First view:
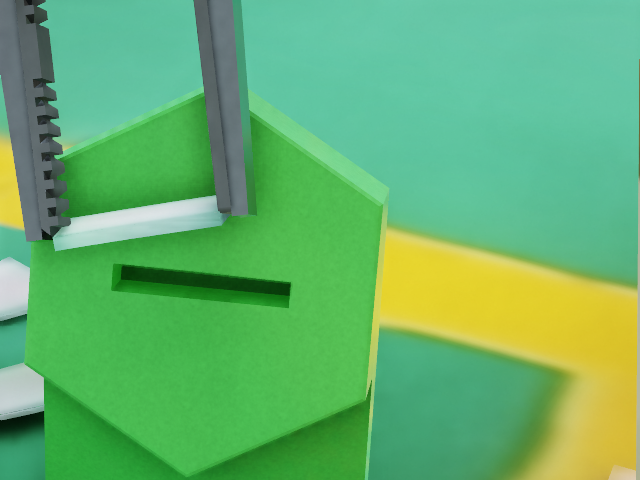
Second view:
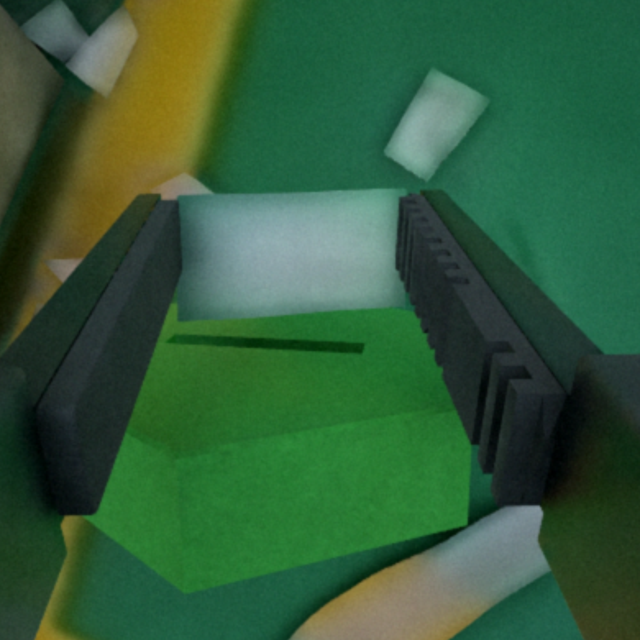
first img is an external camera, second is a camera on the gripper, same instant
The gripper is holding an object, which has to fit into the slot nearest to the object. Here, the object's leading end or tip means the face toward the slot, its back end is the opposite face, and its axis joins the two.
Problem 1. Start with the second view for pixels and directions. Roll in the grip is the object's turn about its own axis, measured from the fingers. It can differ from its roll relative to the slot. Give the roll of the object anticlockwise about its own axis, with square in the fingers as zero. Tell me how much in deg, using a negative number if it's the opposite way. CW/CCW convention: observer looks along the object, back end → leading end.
+2

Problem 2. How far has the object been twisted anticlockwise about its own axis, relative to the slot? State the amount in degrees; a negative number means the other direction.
+14

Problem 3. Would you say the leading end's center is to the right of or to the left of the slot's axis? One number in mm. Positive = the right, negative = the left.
+5.4

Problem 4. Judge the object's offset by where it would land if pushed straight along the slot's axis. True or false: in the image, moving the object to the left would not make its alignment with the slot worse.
True

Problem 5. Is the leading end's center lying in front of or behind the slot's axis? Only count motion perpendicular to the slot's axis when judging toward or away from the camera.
In front

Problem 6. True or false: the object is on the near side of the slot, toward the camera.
True

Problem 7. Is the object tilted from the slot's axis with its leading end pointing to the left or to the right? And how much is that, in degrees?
0°

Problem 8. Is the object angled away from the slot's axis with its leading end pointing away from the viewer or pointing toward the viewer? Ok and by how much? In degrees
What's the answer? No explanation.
1° toward
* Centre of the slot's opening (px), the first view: (200, 285)
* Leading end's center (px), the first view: (153, 211)
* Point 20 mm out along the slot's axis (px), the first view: (187, 305)
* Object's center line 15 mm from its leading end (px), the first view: (143, 225)
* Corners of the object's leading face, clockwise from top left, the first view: (70, 217), (235, 191), (238, 205), (73, 230)
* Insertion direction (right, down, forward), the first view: [0.10, -0.20, 0.98]
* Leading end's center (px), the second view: (291, 315)
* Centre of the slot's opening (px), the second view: (263, 343)
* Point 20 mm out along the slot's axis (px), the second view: (260, 247)
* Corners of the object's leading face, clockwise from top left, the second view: (180, 317), (400, 308), (404, 313), (177, 321)
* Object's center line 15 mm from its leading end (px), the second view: (289, 226)
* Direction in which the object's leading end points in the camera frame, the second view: [0.03, 0.98, 0.20]
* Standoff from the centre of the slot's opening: 11.9 mm
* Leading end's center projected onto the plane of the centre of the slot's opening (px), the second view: (293, 381)
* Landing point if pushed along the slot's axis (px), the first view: (162, 201)

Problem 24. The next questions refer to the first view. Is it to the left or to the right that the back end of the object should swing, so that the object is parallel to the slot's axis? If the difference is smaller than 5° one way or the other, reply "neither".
neither
